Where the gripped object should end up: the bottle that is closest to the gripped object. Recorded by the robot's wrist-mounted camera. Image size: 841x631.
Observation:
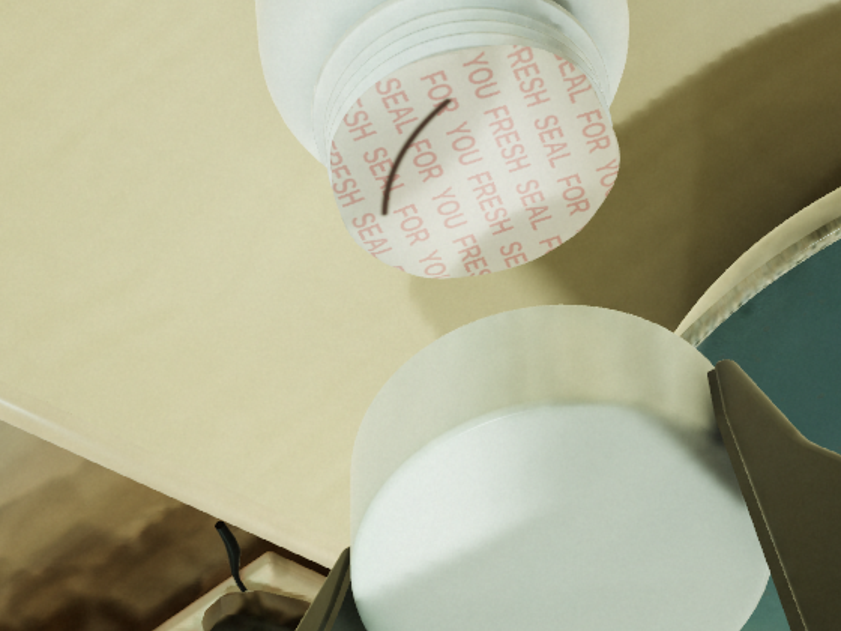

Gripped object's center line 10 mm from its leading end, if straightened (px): (566, 542)
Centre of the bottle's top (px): (479, 173)
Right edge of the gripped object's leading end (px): (743, 431)

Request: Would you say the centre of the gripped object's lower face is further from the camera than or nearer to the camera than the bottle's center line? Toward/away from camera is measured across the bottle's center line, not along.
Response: Further

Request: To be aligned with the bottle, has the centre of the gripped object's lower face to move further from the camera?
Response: No

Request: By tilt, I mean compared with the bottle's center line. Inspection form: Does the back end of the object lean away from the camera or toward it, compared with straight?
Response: The back end leans 14° toward the camera.

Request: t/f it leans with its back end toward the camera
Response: true
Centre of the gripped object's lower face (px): (550, 470)
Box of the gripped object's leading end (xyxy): [350, 303, 743, 613]
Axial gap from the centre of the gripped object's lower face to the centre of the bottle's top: 40.3 mm
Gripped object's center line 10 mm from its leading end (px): (559, 529)

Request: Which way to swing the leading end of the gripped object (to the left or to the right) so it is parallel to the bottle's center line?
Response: Left
